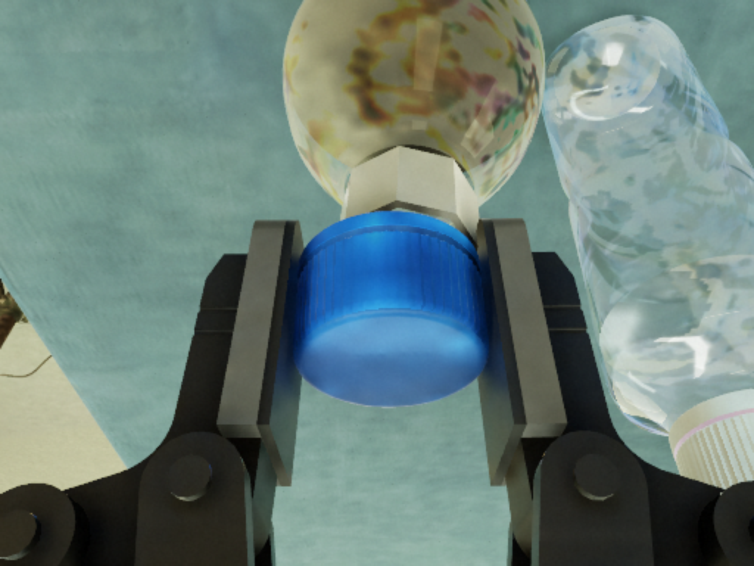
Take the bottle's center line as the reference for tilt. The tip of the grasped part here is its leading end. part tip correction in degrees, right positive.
4
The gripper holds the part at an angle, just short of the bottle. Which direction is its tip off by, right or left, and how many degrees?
Left, 4 degrees
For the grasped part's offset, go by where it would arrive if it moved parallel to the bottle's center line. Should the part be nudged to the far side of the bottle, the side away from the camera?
No
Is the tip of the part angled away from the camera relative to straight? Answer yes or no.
no
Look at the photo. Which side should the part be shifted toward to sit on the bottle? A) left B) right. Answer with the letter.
B
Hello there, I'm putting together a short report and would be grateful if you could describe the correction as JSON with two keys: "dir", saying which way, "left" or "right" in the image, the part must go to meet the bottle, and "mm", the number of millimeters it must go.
{"dir": "right", "mm": 2.8}
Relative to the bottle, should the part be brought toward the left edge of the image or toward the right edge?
It should be brought toward the right edge.
